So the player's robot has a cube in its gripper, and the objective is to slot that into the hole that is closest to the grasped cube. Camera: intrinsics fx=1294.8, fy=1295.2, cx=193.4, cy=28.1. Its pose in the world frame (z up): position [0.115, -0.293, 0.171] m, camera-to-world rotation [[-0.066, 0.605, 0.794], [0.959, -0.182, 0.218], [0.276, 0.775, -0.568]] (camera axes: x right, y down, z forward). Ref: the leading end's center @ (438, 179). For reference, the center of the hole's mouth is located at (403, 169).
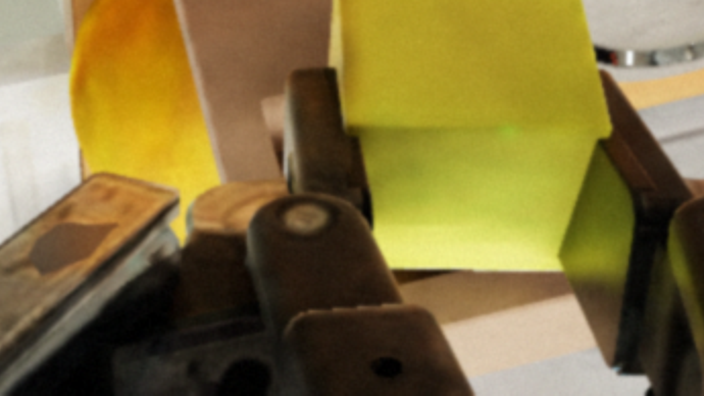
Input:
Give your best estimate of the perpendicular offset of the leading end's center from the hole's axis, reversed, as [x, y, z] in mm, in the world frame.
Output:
[0.3, -1.9, -6.9]
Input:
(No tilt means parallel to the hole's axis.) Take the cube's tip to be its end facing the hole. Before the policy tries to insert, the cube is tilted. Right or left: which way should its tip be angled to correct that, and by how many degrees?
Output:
Right, 2.1 degrees
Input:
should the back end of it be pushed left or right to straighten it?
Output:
left
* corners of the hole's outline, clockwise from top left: (259, 99), (479, 48), (562, 245), (318, 304)
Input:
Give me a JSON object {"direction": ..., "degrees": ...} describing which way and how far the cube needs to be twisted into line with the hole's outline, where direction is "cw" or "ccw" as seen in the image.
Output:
{"direction": "ccw", "degrees": 14.1}
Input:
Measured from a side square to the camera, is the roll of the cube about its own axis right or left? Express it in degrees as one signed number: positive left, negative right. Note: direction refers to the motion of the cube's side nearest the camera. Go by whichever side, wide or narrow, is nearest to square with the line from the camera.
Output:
-13.2
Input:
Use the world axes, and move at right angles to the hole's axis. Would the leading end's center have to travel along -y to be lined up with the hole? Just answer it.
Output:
yes
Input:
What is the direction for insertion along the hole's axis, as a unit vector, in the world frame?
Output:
[0.99, 0.16, 0.00]
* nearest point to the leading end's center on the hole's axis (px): (406, 142)
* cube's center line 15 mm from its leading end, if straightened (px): (445, 123)
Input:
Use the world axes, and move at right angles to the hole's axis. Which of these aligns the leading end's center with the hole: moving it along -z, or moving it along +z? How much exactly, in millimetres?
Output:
-z, 6.9 mm
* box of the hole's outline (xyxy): [259, 48, 562, 304]
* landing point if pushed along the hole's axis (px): (434, 206)
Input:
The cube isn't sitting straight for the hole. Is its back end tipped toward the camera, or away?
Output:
Away
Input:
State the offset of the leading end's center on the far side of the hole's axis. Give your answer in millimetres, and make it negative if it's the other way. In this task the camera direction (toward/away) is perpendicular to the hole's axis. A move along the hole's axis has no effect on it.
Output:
-5.2
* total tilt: 9.0°
